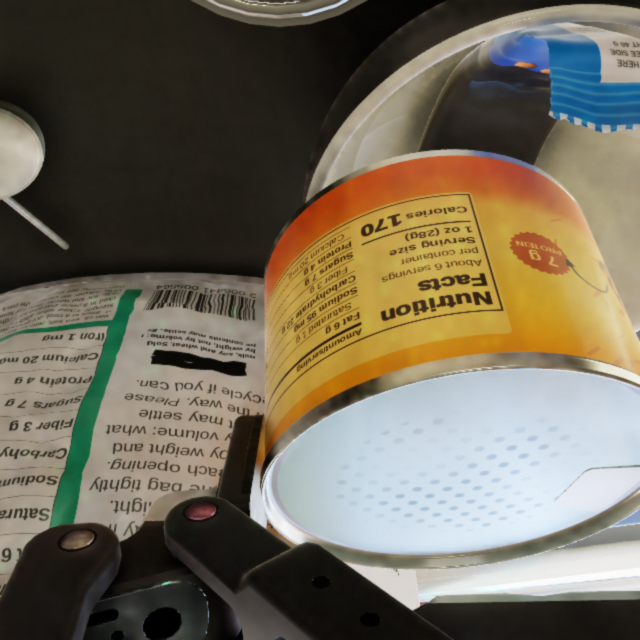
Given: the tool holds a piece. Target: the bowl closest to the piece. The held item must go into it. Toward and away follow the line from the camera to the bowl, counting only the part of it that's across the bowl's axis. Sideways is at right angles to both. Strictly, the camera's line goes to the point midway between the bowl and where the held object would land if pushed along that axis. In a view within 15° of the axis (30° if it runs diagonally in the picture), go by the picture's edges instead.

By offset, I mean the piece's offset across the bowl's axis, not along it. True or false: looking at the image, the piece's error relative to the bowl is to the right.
False

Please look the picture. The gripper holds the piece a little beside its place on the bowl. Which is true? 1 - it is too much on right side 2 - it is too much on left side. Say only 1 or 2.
2

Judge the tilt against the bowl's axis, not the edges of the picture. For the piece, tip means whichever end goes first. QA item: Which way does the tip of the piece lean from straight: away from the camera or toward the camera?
The tip leans 3° toward the camera.
